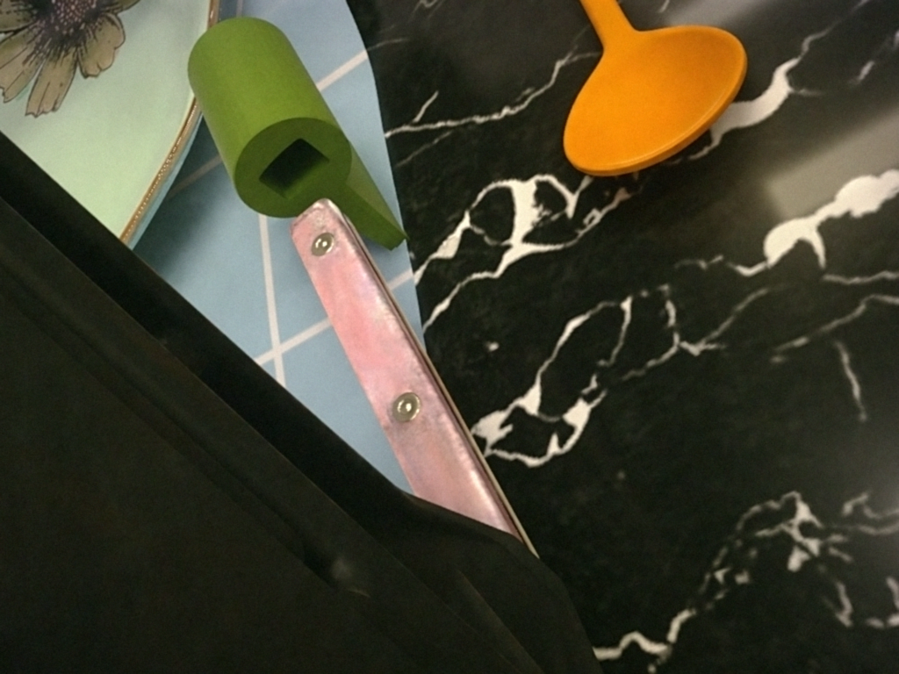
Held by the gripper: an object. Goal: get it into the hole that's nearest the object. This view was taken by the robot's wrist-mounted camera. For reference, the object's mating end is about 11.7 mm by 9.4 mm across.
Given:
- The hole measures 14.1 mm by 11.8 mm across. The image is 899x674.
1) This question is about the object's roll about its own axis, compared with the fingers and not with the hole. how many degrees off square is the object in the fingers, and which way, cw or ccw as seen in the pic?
7° cw
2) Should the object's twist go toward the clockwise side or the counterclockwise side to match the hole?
counterclockwise
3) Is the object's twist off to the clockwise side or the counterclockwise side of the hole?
clockwise
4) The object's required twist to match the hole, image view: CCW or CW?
CCW
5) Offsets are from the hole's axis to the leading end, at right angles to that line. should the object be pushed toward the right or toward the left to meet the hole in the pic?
toward the right
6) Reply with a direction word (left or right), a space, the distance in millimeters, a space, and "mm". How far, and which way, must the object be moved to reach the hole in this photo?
right 1 mm
